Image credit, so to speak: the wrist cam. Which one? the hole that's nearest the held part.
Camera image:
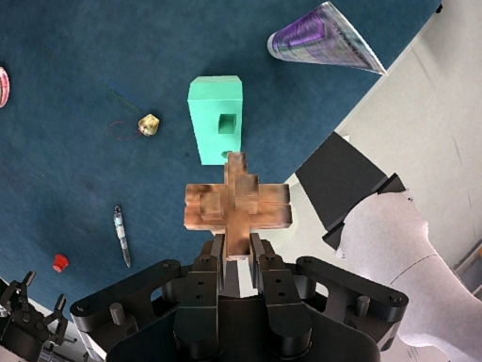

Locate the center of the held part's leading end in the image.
[234, 161]
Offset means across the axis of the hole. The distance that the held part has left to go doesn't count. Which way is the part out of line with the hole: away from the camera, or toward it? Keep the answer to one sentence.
It is out of line toward the camera.
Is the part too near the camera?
Yes
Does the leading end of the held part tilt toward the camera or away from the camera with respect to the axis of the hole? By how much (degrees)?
0°
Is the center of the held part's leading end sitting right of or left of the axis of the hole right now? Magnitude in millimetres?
6.6 mm right
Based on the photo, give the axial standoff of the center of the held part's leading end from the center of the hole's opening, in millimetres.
44.9
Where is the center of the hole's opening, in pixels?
[227, 124]
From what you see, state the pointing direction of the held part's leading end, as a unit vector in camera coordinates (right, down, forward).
[-0.02, -0.90, 0.44]
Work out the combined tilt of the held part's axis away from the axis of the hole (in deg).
1
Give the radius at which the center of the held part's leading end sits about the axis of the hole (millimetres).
11.8
